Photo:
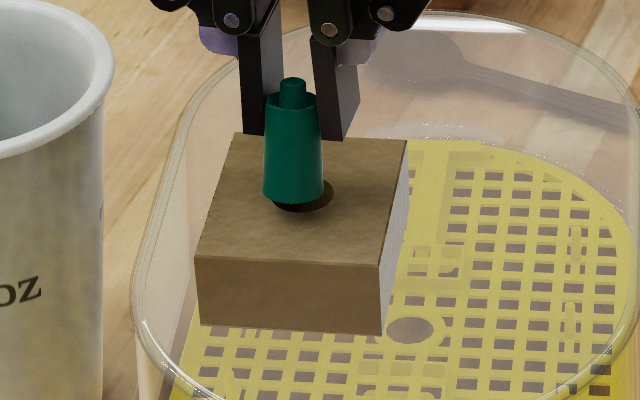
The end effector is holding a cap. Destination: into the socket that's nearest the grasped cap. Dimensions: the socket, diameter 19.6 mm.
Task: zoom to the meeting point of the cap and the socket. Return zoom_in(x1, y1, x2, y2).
zoom_in(200, 60, 450, 310)
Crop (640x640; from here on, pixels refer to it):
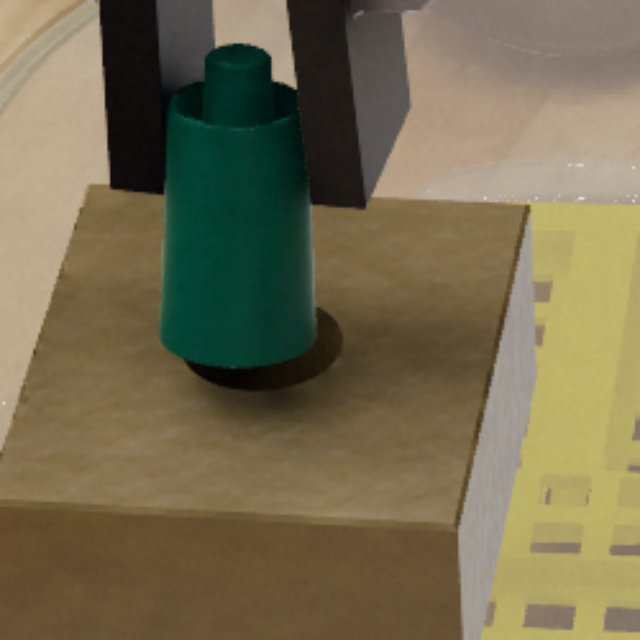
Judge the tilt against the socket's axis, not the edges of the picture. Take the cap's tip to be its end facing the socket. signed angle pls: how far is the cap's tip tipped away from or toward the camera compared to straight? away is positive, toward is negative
-11°
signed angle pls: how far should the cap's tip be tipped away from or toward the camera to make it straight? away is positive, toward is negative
+11°
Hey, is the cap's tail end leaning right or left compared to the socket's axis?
right
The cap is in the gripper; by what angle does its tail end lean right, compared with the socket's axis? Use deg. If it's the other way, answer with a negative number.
+4
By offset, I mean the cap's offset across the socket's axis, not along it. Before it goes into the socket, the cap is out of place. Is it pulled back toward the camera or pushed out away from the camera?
Pulled back
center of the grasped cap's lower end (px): x=237, y=335
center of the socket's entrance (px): x=261, y=342
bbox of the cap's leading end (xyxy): [159, 303, 316, 368]
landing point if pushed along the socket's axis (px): x=241, y=382
